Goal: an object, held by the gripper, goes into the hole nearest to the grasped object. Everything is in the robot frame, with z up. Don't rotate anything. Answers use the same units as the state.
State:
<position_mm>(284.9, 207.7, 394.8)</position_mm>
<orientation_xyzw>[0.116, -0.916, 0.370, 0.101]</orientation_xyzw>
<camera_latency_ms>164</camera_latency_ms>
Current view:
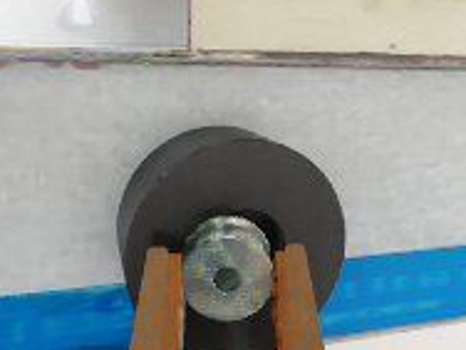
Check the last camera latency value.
164 ms

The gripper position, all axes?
(284.9, 207.7, 394.8)
